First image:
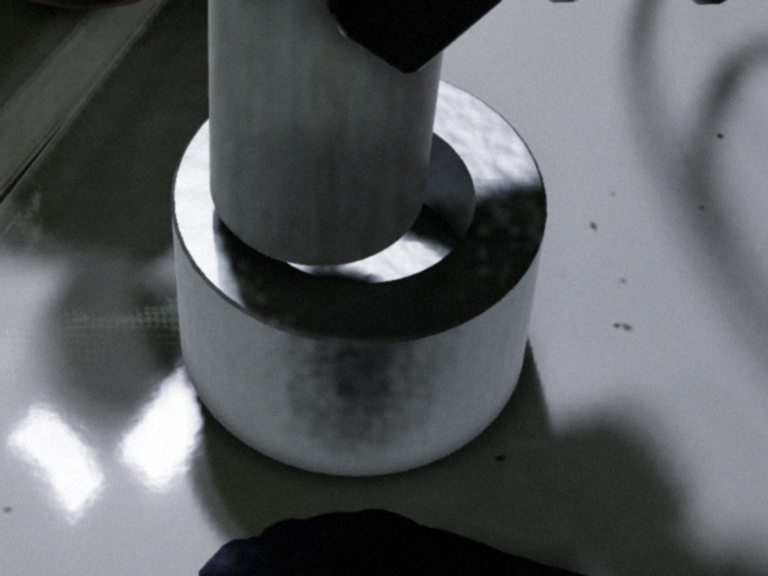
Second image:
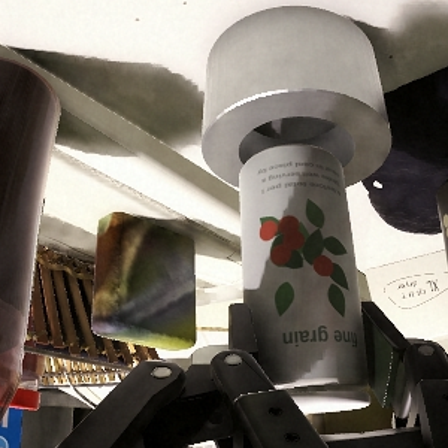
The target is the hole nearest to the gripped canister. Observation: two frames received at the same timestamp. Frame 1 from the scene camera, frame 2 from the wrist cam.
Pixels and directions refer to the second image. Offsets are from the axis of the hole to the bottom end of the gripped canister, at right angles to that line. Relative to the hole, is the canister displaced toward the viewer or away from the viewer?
Away from the viewer
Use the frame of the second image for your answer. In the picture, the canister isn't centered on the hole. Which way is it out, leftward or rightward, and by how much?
Leftward, 2.8 mm
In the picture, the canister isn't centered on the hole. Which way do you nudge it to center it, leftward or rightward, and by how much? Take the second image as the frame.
Rightward, 2.8 mm
